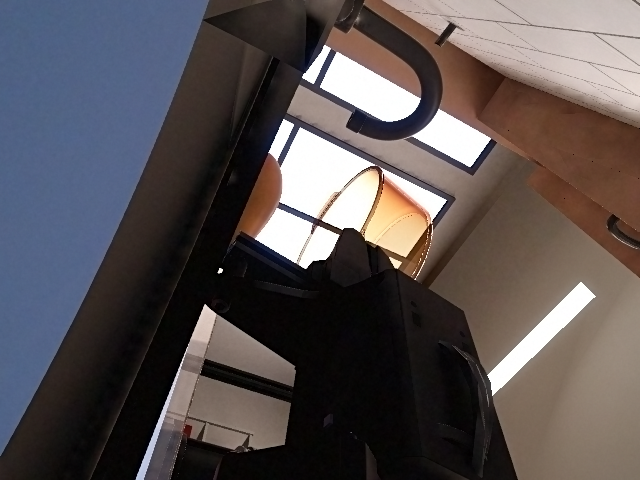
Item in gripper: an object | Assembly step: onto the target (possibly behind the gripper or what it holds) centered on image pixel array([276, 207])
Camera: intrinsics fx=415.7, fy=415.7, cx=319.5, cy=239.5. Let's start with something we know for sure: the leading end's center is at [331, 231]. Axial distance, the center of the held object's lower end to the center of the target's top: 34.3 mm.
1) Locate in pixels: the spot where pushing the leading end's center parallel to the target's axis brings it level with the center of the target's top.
[273, 205]

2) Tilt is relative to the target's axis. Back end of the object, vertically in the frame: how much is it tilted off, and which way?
9°, down

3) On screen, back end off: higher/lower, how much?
Lower, 9°

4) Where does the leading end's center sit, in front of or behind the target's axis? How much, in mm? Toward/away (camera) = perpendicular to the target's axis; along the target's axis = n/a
Unclear from this view: probably between 4.0 mm in front and 13.0 mm behind. A closer look or another angle would help.

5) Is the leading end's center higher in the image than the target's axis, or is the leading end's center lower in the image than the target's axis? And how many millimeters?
Higher, 0.1 mm
